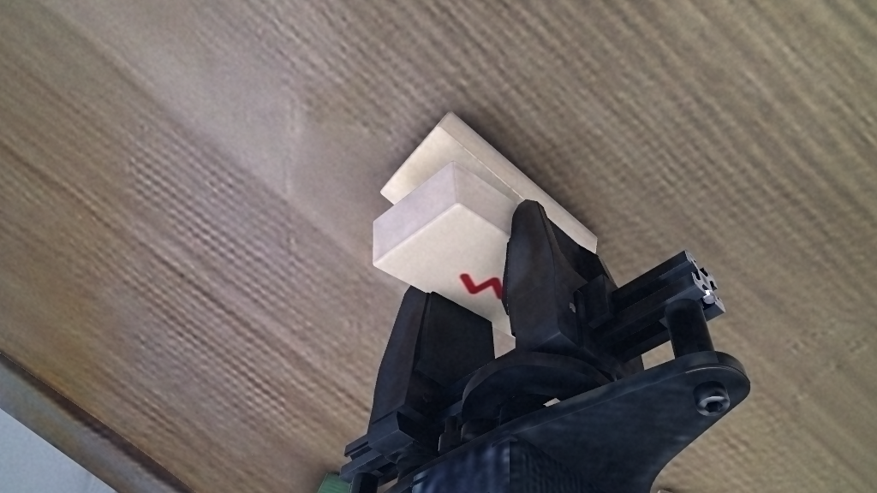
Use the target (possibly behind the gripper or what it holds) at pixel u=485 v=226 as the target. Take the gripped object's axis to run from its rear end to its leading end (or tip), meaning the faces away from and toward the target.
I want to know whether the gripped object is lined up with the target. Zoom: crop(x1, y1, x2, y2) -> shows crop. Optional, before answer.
crop(280, 20, 680, 420)
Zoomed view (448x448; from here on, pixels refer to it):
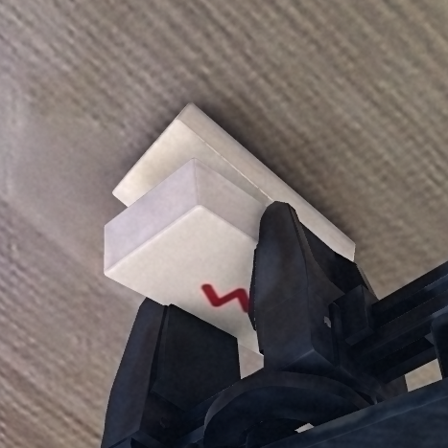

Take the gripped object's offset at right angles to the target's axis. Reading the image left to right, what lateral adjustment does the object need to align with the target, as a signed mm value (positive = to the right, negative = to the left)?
-3.4 mm

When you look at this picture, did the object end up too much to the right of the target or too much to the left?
right

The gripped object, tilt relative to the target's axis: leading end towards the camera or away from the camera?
Towards

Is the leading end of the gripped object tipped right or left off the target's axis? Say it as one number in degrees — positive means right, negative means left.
-23

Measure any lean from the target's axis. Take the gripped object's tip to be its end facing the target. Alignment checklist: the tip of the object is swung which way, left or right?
left

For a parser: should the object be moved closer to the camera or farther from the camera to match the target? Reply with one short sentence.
It should be moved farther from the camera.

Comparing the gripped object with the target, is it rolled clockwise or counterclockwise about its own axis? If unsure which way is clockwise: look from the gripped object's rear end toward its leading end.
Clockwise

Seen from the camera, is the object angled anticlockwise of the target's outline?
No

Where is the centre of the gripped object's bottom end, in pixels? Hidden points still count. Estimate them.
(237, 248)

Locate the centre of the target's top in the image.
(229, 231)

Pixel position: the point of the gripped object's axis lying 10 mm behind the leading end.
(241, 280)

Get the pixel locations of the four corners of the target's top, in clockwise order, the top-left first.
(175, 115), (355, 270), (277, 334), (109, 194)

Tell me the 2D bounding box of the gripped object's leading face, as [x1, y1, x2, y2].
[102, 154, 358, 319]

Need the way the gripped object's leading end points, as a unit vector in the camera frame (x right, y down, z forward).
[-0.06, -0.77, 0.64]

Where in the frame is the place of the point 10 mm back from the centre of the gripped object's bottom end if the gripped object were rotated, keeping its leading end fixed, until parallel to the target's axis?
(228, 268)

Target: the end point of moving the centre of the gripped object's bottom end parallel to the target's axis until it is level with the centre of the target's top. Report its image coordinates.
(248, 220)

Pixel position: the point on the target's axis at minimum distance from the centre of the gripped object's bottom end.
(216, 259)
